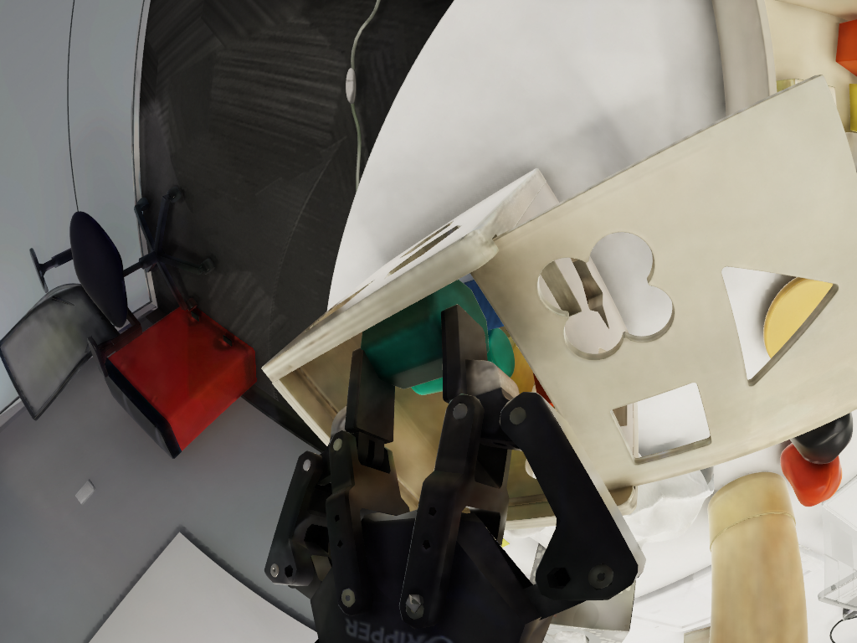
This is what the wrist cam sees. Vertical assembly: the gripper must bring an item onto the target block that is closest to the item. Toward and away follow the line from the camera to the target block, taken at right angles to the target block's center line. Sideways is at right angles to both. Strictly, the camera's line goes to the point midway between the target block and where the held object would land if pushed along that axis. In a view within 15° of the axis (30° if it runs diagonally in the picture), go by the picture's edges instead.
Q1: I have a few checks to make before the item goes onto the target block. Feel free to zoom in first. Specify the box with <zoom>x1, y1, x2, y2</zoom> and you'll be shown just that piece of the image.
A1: <zoom>350, 230, 540, 420</zoom>
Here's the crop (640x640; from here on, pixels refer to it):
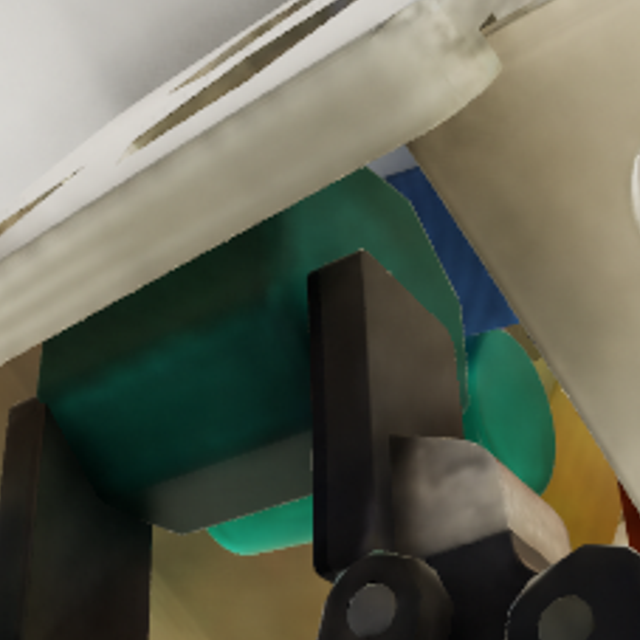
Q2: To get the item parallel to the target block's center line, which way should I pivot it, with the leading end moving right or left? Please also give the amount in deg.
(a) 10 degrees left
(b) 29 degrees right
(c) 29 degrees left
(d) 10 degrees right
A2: a
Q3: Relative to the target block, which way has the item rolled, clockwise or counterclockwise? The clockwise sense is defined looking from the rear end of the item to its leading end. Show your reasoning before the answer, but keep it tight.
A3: Across its leading end, its midline runs from [288, 241] to [349, 361]
Matched to the target block, that would run from [296, 238] to [341, 364]
So it's rolled about 8° counterclockwise
Answer: counterclockwise
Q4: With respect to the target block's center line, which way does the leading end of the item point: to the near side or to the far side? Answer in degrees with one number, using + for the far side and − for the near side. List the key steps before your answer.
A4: Leading end at [319, 301]
30 mm back along its center line: [209, 381]
If it were straight, that would be at [232, 422]
The difference has a component of 17.5 px to the near side
At about 6.0 px/mm, that's 17.5 / 6.0 = 2.9 mm
Its rear end leans asin(2.9 / 30) = 6° that way, so its leading end points to the far side
Answer: +6
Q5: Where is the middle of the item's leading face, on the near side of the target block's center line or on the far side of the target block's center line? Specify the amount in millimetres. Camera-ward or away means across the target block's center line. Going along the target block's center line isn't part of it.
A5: near side, 2.5 mm
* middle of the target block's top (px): [404, 265]
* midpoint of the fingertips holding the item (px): [223, 359]
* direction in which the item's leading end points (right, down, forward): [0.48, -0.32, 0.82]
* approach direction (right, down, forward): [0.39, -0.49, 0.78]
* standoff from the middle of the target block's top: 23.3 mm
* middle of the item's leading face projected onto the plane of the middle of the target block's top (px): [372, 228]
